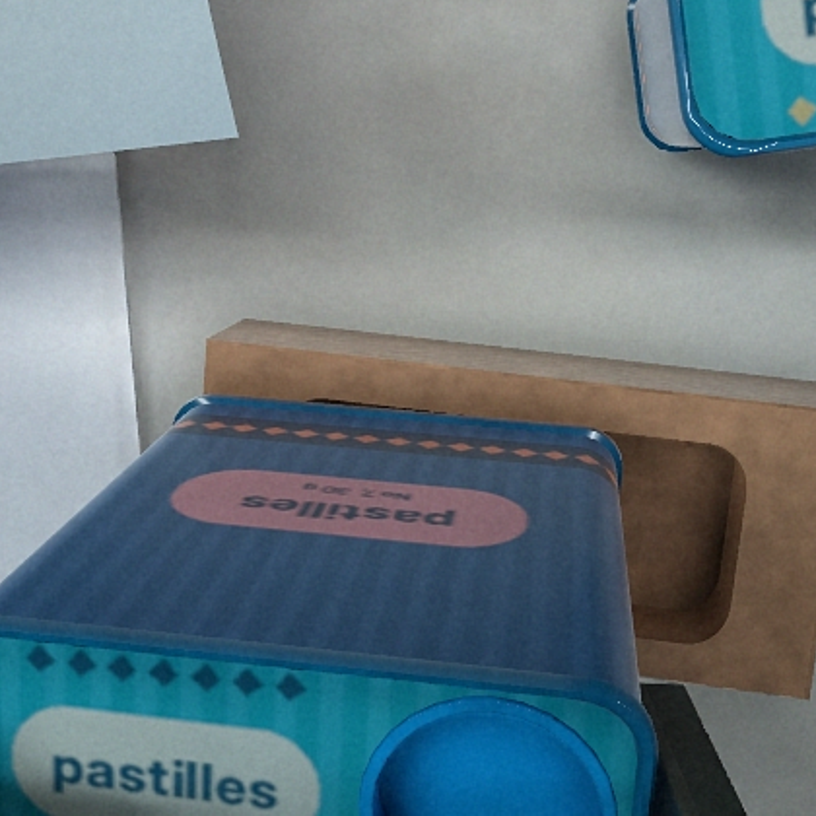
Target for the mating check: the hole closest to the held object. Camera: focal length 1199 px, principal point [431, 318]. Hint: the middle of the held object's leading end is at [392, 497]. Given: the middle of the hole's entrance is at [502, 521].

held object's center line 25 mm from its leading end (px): [370, 551]
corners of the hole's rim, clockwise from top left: [283, 393], [752, 448], [724, 649], [268, 588]
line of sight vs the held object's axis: 22°
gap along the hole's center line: 5 mm
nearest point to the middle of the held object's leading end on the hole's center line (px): [501, 528]
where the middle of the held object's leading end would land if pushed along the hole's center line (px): [395, 490]
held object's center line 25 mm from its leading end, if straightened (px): [369, 541]
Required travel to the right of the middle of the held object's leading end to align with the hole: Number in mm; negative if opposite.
21
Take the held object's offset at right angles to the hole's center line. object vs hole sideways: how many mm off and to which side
21 mm, left
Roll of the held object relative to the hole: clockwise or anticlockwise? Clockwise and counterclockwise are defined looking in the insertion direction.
anticlockwise
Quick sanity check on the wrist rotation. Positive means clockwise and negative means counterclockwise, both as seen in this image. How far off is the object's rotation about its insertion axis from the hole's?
-2°
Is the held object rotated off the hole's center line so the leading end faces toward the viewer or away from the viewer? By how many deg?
4° toward
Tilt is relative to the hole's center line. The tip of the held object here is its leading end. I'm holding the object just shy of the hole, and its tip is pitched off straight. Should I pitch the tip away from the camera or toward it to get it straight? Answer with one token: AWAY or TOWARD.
AWAY
